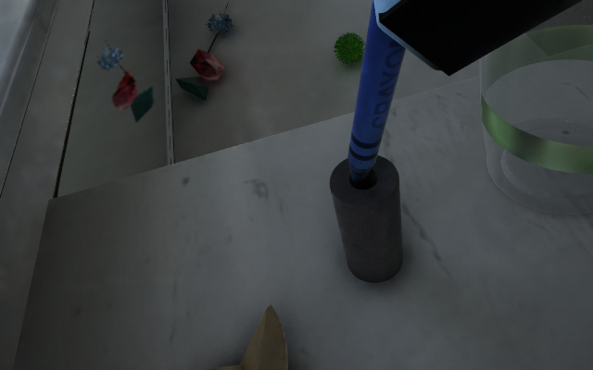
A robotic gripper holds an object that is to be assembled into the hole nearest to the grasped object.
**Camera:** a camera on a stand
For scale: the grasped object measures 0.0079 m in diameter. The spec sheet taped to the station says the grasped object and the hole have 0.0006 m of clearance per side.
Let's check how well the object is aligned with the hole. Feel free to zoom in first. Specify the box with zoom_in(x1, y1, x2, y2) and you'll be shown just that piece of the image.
zoom_in(270, 70, 430, 230)
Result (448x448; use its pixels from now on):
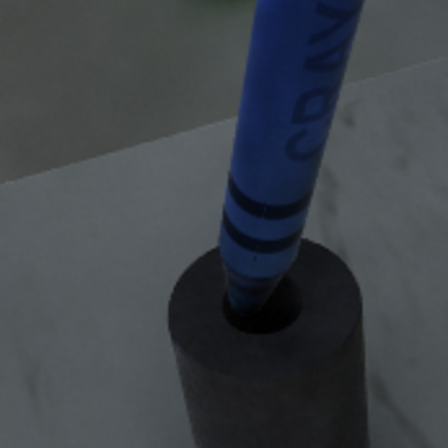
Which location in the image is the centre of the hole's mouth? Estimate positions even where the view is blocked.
[262, 303]
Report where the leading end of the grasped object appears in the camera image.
[245, 302]
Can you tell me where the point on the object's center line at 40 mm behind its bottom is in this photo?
[296, 66]
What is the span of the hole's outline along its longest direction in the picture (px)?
82 px
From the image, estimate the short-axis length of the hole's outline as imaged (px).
61 px
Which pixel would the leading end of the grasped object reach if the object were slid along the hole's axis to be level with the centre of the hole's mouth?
[248, 323]
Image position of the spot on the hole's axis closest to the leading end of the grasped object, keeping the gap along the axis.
[259, 282]
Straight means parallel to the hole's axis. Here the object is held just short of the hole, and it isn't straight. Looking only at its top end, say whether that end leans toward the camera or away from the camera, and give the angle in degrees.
Toward the camera, 13.7°
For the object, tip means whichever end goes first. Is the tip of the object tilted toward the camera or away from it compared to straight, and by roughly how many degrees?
Away from the camera, 13.7°
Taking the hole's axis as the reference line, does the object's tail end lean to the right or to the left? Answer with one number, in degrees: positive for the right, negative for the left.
+9.9
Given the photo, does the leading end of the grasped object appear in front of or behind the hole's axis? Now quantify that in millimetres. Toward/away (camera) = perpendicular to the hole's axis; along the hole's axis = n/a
In front, 3 mm
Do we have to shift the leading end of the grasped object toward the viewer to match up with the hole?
No
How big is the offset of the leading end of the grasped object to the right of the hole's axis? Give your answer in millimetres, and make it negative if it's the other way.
-2
